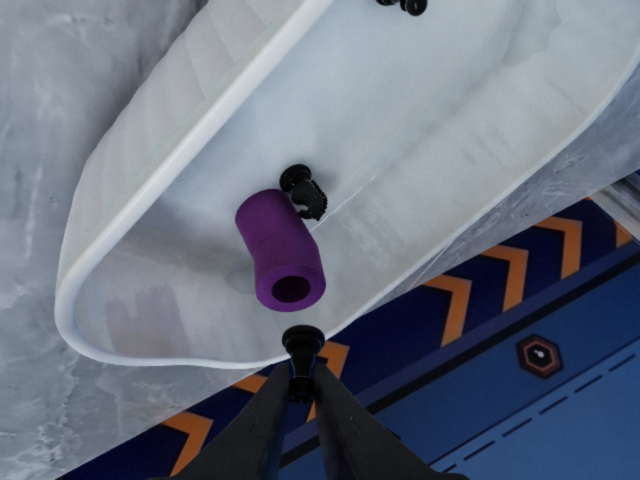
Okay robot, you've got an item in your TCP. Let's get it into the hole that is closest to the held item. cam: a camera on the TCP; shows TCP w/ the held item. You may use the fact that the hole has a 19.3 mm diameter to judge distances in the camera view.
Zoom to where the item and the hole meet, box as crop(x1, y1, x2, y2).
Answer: crop(180, 210, 410, 440)
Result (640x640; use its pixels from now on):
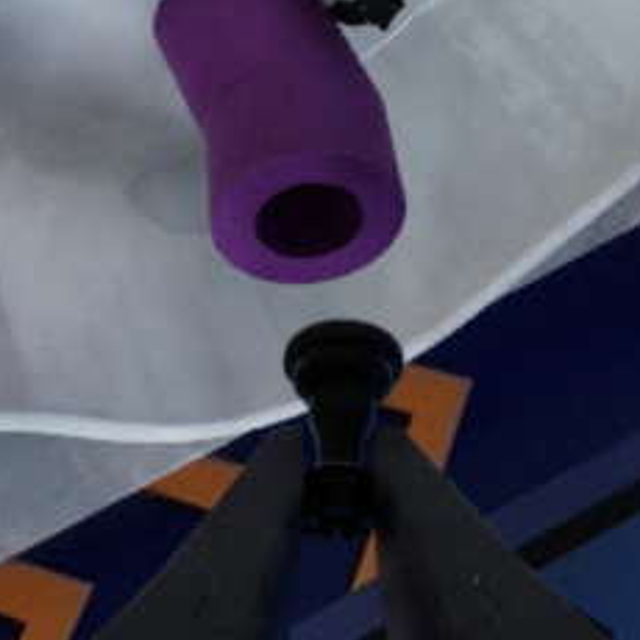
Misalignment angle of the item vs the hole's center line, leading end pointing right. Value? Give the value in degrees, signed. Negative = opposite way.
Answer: 9
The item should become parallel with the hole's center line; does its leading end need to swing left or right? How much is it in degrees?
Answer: left, 9°
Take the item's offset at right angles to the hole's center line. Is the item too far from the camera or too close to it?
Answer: Too close to the camera, by 4.4 mm.
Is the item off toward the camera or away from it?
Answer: toward
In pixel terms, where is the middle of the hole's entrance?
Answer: (309, 221)
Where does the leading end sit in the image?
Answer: (343, 351)
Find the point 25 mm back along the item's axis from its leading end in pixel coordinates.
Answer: (338, 504)
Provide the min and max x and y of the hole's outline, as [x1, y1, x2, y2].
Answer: [254, 182, 364, 258]
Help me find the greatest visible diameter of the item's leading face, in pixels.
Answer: 120 px
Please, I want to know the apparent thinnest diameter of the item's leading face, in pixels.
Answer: 70 px
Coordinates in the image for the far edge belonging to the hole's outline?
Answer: (315, 257)
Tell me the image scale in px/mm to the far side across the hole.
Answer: 3.8
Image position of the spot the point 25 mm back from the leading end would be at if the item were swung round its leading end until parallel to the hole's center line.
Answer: (366, 500)
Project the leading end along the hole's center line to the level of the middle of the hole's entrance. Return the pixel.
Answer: (320, 202)
